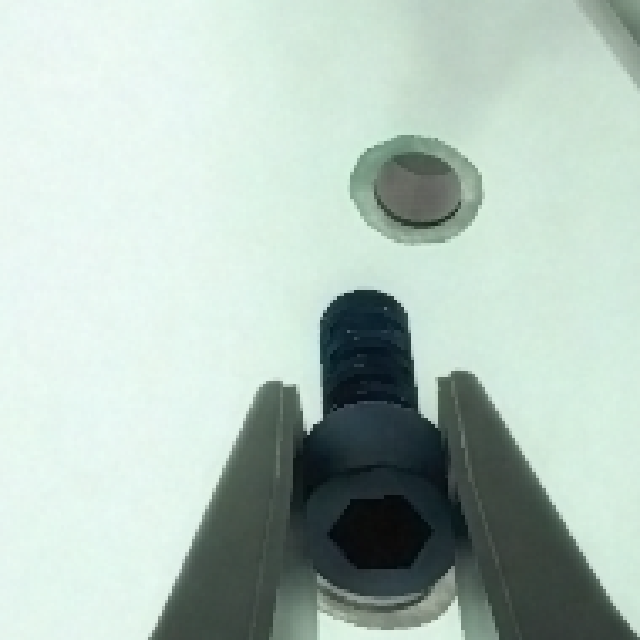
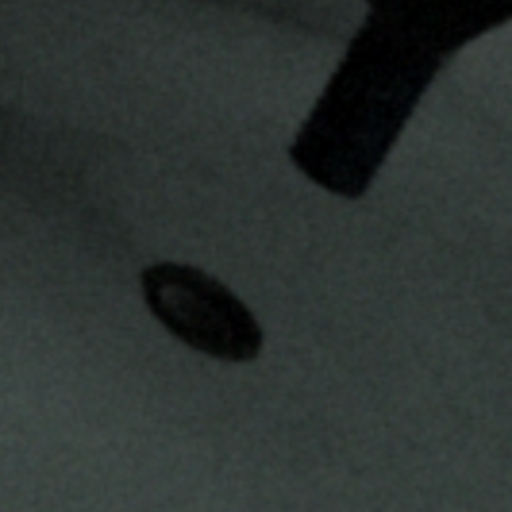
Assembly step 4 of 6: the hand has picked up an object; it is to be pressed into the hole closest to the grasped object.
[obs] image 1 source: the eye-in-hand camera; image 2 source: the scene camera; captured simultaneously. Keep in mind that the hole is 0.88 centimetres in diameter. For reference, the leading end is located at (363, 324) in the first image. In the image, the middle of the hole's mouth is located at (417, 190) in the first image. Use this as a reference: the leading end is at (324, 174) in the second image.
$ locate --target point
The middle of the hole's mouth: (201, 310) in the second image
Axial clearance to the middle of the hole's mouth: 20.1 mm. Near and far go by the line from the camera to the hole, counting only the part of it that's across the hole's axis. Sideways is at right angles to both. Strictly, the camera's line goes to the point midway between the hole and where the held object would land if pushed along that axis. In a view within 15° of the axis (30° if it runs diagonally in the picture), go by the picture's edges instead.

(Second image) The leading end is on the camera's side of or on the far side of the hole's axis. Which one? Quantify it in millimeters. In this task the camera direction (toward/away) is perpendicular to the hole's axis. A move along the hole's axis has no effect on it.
camera's side, 2.8 mm
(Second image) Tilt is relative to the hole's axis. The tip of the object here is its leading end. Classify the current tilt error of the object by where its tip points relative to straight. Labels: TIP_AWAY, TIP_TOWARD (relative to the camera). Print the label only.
TIP_TOWARD
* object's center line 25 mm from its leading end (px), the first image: (378, 505)
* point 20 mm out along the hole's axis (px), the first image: (396, 308)
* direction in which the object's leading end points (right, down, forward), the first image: [0.10, -0.37, 0.93]
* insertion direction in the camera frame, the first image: [0.26, -0.42, 0.87]
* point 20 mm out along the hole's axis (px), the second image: (312, 149)
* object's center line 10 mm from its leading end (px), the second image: (379, 82)
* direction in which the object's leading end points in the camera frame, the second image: [-0.47, 0.83, 0.31]
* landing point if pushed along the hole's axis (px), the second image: (212, 335)
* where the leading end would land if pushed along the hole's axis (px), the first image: (388, 205)
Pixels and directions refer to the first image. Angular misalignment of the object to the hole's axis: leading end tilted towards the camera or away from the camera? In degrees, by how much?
away, 5.2 deg
